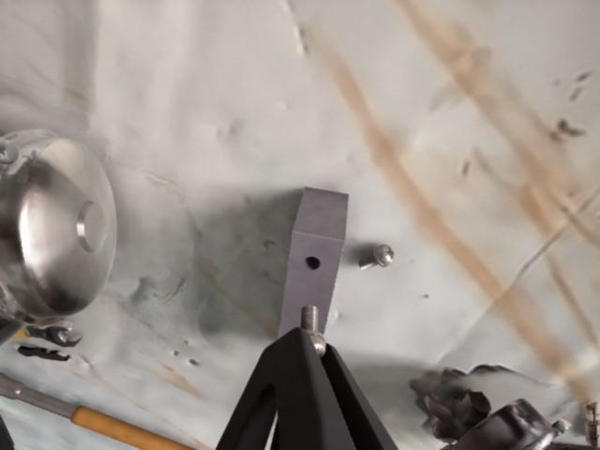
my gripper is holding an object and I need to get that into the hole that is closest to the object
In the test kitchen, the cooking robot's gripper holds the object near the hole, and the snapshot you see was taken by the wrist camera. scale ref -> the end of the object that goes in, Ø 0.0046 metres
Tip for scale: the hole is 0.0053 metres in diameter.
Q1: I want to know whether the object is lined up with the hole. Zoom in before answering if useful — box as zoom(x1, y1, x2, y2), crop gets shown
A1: zoom(270, 220, 390, 340)
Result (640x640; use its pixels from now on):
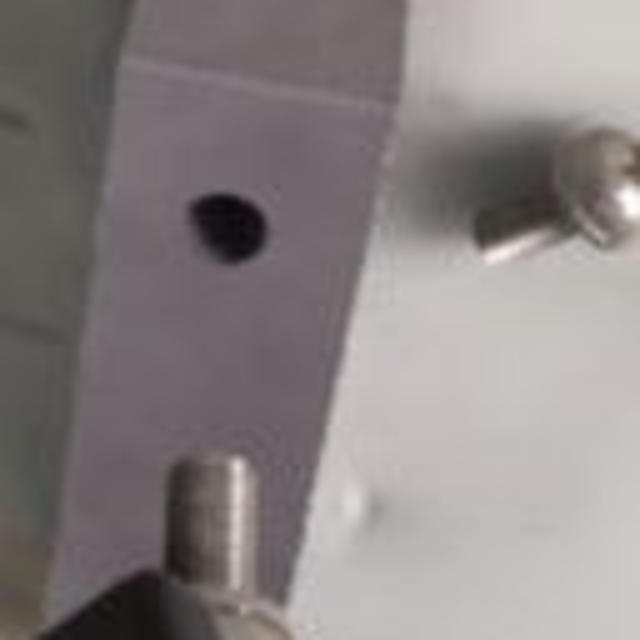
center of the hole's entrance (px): (224, 229)
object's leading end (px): (211, 475)
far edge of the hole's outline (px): (218, 263)
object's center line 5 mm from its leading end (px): (209, 553)
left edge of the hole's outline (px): (180, 221)
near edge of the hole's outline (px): (230, 194)
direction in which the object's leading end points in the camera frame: [0.04, -0.63, 0.77]
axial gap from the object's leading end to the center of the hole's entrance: 20.5 mm
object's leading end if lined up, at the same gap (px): (179, 466)
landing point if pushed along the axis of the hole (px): (252, 237)
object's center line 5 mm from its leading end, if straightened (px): (199, 544)

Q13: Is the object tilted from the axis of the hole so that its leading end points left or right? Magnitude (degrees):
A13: 6.6 degrees left

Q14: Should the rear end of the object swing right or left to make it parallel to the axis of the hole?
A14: left

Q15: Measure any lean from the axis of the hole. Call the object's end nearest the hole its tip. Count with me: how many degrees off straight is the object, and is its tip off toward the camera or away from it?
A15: 6.6 degrees, toward the camera.

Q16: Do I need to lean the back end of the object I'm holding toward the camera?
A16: Yes.
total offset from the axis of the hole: 1.8 mm
